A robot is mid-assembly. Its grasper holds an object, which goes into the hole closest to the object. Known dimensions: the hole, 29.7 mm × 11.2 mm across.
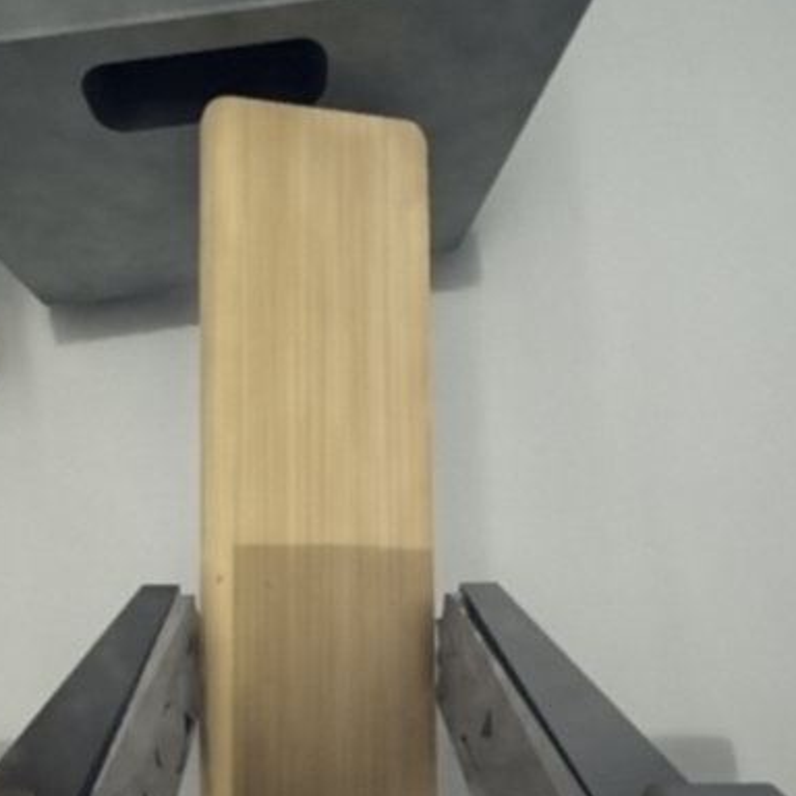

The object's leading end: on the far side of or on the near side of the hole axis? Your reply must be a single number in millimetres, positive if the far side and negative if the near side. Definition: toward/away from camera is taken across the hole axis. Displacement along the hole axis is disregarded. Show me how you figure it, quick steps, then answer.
Leading end at (314, 133), hole at (207, 88)
Gap along the axis ≈ 5.4 mm
Pushed straight in, it lands at (308, 90)
Its miss has a component of 18.2 px to the far side
Scale that way ≈ 6.15 px/mm
Offset = 18.2 / 6.15 = 3.0 mm
=> +3.0
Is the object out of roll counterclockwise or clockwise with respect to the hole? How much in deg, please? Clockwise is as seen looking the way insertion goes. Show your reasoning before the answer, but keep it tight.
Across its leading end, its midline runs from (201, 119) to (419, 147)
Matched to the hole, that would run from (203, 133) to (424, 133)
So it's rolled about 10° clockwise
=> 10 degrees clockwise
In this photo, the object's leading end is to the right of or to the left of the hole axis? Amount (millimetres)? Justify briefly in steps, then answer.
Leading end at (314, 133), hole at (207, 88)
Gap along the axis ≈ 5.4 mm
Pushed straight in, it lands at (308, 90)
Its miss has a component of 99.3 px right
Scale that way ≈ 8.03 px/mm
Offset = 99.3 / 8.03 = 12.4 mm
=> 12.4 mm right
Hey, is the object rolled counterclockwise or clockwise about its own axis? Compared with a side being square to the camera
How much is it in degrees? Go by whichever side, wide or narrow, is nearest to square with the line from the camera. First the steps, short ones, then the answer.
Across its leading end, its midline runs from (201, 119) to (419, 147)
Square to the camera, that would run from (203, 136) to (425, 130)
So it's rolled about 11° clockwise
=> 11 degrees clockwise
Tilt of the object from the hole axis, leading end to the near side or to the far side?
far side
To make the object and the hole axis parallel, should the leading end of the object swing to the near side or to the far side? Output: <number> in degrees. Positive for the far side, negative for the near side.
-5
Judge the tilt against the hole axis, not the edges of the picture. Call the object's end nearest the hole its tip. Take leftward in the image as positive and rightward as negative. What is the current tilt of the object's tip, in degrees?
-7°
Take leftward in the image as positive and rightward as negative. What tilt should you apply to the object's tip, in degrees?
7°
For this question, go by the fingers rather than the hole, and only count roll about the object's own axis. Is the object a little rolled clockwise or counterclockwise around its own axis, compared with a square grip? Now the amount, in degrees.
10 degrees clockwise
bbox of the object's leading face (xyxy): [201, 91, 423, 169]
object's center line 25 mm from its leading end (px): (315, 326)
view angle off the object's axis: 51 degrees
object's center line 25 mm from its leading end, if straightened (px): (340, 331)
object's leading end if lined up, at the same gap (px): (214, 133)
